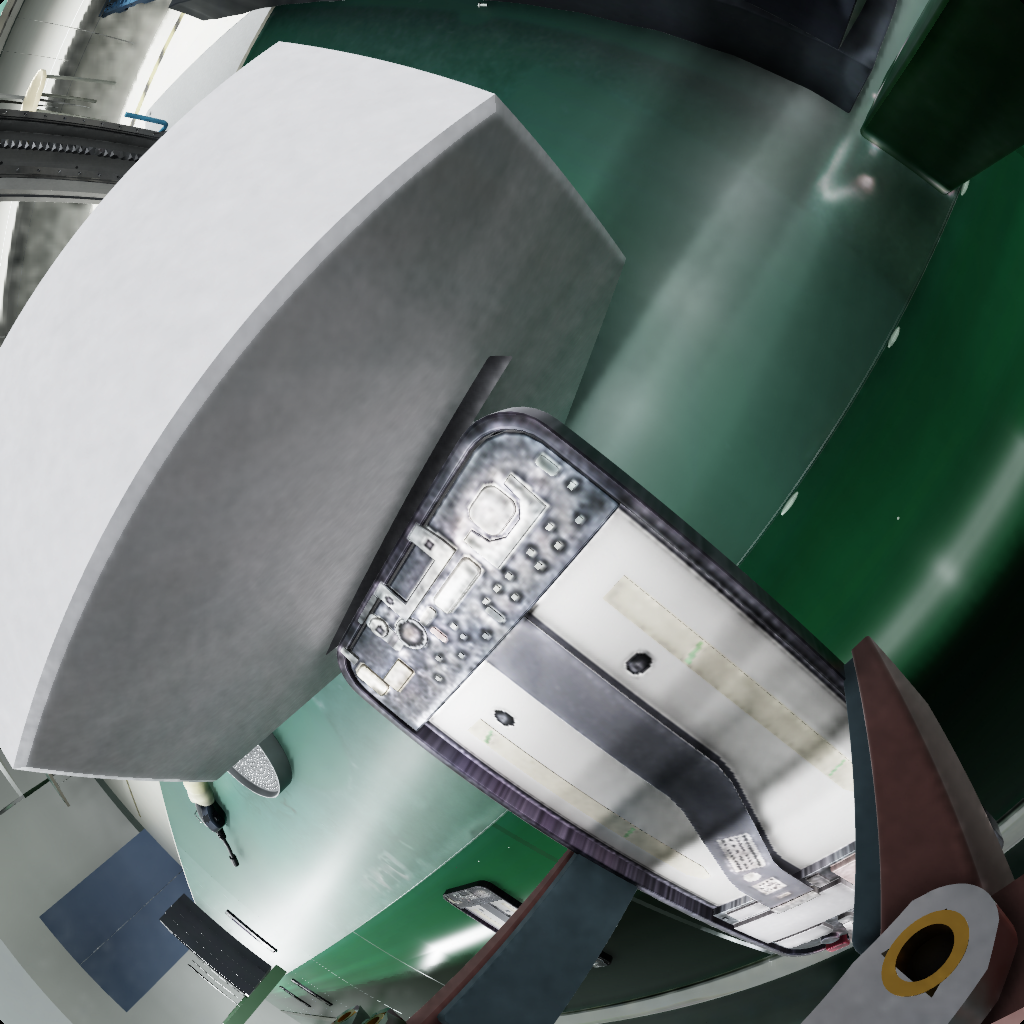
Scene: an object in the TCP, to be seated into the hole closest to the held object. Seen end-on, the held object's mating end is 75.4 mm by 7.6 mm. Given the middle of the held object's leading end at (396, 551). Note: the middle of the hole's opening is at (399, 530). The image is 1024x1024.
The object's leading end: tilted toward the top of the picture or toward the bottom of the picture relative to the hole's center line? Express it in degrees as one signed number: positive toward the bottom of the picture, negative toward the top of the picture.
0

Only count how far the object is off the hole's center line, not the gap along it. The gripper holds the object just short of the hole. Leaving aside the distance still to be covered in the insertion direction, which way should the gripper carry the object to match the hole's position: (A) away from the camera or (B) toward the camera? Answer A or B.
A

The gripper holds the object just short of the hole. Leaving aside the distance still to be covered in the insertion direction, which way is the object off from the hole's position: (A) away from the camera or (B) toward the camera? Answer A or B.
B

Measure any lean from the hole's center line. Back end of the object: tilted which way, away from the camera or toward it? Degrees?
Away from the camera, 2°

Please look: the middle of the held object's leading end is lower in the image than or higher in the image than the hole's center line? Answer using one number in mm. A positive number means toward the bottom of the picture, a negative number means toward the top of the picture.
3.5

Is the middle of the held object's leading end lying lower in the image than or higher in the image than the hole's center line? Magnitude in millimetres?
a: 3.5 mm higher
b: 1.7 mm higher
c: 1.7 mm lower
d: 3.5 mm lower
d

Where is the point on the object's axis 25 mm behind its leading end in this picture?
(499, 636)

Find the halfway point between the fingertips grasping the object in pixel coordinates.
(736, 775)

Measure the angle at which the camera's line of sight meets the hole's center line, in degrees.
75

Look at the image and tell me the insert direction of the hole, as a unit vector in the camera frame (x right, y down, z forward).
[-0.78, -0.61, 0.11]

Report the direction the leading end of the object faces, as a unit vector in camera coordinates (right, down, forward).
[-0.78, -0.62, 0.08]

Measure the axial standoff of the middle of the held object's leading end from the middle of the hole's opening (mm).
3.1

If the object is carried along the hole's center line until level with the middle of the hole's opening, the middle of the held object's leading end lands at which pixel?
(384, 540)

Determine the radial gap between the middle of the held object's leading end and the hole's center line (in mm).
4.9
